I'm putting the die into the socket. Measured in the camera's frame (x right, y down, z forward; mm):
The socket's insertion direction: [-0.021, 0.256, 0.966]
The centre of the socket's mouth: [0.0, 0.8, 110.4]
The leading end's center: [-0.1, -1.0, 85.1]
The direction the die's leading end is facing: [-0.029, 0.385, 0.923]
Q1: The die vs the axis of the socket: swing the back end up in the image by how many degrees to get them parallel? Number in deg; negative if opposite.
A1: -8

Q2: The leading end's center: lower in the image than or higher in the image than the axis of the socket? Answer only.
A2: Lower

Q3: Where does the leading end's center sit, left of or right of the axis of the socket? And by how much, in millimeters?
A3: Left, 0.7 mm

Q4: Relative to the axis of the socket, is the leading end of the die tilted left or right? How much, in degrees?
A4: 0 deg
